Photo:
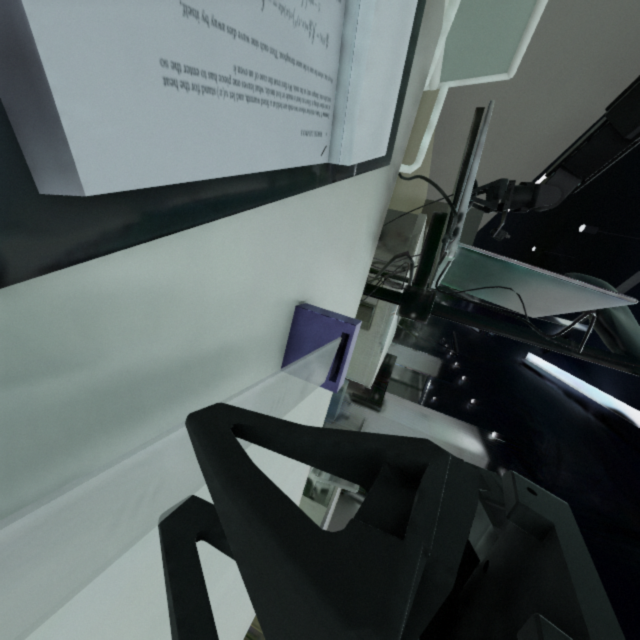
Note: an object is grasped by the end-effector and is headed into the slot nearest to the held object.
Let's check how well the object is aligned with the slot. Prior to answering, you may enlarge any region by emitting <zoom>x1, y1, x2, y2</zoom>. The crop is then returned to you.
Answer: <zoom>200, 270, 370, 440</zoom>
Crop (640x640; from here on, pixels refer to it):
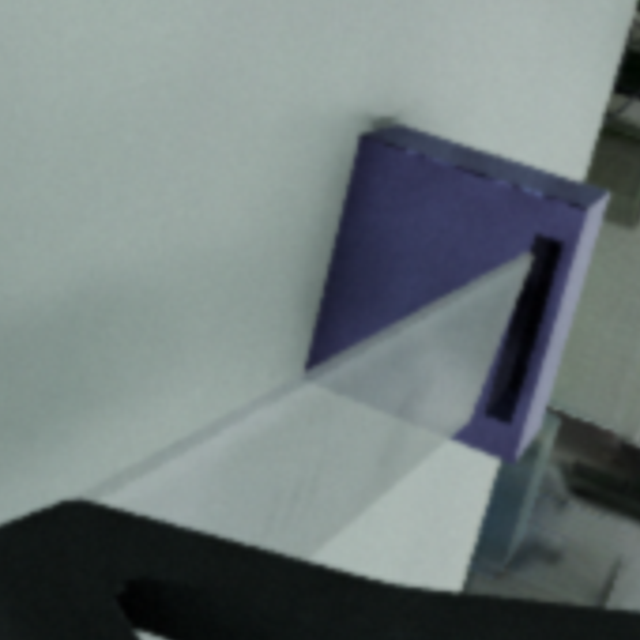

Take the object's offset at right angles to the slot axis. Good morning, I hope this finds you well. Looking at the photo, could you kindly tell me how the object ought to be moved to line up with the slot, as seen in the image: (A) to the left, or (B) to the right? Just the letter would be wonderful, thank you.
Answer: B
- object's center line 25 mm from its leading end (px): x=455, y=368
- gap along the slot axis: 17.0 mm

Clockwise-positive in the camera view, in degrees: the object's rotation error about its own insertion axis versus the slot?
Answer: 6°

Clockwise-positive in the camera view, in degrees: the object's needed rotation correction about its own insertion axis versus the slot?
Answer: -6°
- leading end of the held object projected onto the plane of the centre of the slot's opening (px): x=517, y=319
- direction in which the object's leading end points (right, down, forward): [0.38, -0.12, 0.92]

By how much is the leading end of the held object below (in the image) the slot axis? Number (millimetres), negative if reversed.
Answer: -2.7

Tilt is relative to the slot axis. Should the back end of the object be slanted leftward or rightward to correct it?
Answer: It should be slanted rightward.
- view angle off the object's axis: 25°
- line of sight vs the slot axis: 22°
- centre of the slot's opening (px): x=523, y=331
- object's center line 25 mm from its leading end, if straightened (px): x=462, y=372
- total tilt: 4°
